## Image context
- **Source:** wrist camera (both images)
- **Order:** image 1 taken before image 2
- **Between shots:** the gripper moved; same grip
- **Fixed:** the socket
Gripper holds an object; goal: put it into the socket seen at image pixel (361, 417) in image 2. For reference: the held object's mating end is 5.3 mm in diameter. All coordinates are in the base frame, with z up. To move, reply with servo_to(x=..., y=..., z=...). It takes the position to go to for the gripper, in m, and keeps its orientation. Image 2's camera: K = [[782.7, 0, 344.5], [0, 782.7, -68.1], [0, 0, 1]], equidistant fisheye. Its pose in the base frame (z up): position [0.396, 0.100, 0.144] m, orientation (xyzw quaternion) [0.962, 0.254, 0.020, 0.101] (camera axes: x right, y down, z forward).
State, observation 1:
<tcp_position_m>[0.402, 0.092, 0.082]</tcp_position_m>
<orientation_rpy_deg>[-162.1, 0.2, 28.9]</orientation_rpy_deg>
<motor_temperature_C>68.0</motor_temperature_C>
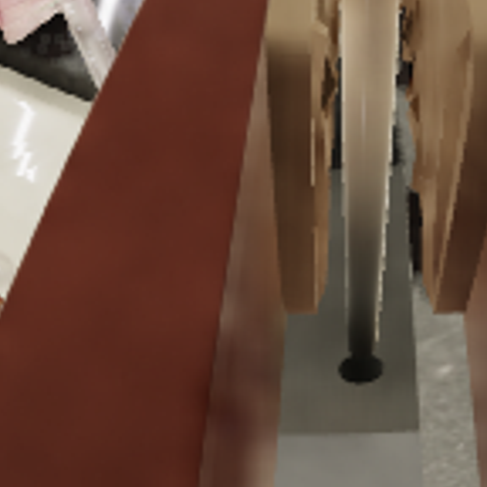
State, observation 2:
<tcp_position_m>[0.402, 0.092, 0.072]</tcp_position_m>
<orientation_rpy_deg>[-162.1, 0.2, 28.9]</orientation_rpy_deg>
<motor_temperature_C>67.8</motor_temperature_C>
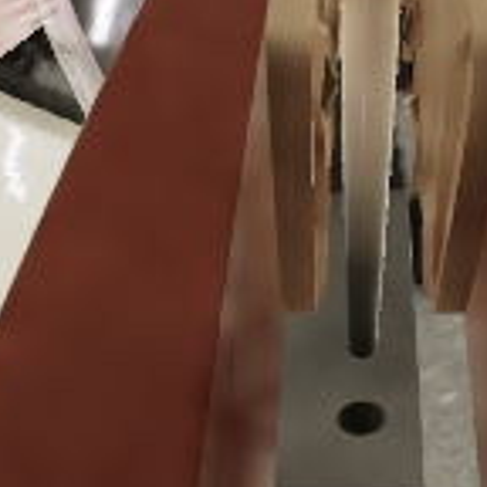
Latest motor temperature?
67.8 C
